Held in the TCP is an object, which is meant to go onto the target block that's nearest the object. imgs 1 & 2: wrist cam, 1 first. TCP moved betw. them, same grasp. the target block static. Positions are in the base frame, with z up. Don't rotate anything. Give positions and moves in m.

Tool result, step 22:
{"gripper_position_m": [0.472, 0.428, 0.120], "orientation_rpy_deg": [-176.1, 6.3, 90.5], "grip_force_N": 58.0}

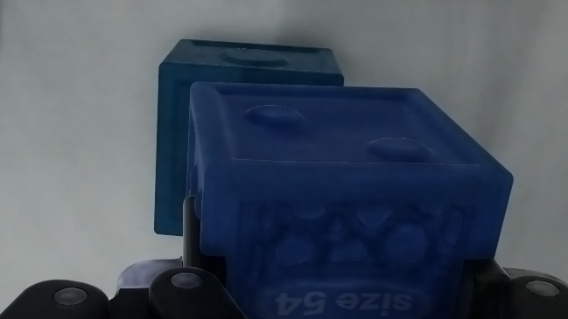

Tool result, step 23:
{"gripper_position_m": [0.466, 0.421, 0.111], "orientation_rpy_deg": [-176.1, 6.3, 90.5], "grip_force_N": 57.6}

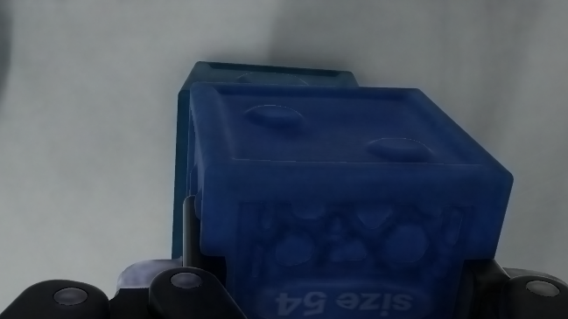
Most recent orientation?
[-176.1, 6.3, 90.5]

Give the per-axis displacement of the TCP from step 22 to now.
[-0.006, -0.007, -0.009]
